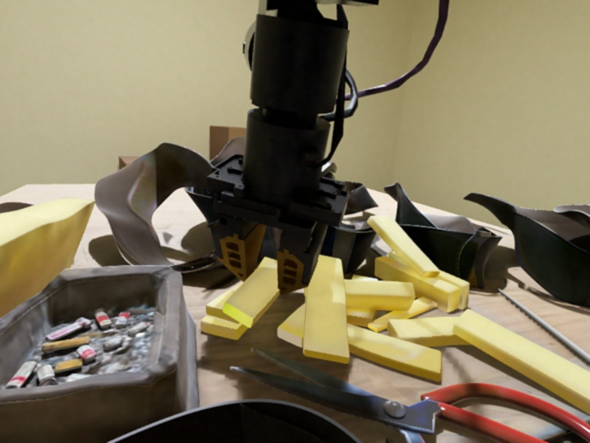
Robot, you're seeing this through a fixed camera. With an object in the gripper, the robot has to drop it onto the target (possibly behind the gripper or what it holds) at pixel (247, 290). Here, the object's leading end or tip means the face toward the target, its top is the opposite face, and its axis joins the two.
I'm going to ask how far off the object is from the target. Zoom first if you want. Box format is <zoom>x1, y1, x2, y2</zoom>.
<zoom>150, 200, 340, 390</zoom>
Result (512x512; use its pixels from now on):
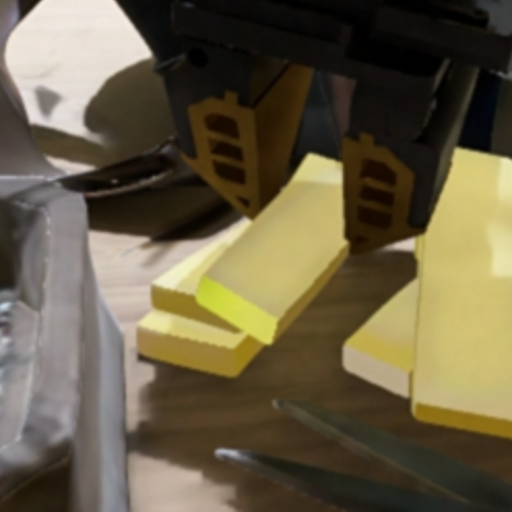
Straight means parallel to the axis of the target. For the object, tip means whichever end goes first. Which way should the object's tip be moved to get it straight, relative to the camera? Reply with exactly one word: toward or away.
toward
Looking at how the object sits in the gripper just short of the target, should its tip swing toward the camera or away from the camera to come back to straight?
Its tip should swing 6° toward the camera.
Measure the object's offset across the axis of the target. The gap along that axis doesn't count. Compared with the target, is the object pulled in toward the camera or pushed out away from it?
Pulled in
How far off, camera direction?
18 mm too close to the camera.
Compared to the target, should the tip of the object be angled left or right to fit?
Right.
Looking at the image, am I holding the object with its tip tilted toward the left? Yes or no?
Yes
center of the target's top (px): (263, 245)
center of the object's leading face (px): (297, 250)
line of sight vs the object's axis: 59°
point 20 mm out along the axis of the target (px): (265, 188)
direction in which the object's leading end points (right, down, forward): [-0.21, 0.92, 0.32]
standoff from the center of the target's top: 7 mm
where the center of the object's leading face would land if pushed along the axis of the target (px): (296, 271)
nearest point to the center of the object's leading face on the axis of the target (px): (264, 224)
